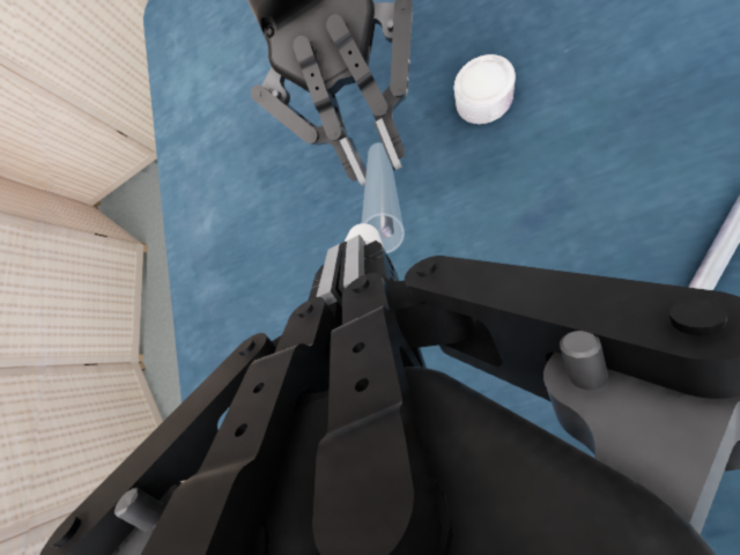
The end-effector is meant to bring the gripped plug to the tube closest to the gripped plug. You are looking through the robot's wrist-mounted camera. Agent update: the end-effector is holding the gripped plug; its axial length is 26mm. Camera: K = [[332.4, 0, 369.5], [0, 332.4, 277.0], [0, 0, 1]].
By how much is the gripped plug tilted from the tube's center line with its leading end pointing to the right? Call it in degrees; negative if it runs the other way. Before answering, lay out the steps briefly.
Leading end at [363, 238]
10 mm back along its center line: [363, 247]
If it were straight, that would be at [363, 247]
The difference has a component of 0.0 px to the right
At about 2.22 px/mm, that's 0.0 / 2.22 = 0.0 mm
Its back end leans asin(0.0 / 10) = 0° that way
Answer: 0

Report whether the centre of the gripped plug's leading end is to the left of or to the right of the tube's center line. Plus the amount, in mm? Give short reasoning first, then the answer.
Leading end at [363, 238], tube at [382, 234]
Gap along the axis ≈ 1.7 mm
Pushed straight in, it lands at [363, 236]
Its miss has a component of 18.4 px to the left
Scale that way ≈ 2.08 px/mm
Offset = 18.4 / 2.08 = 8.8 mm
Answer: Left, 8.8 mm
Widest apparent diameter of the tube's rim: 39 px
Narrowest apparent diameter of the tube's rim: 36 px
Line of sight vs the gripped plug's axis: 23 degrees
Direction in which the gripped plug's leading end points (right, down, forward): [0.01, -0.49, 0.87]
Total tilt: 1 degree
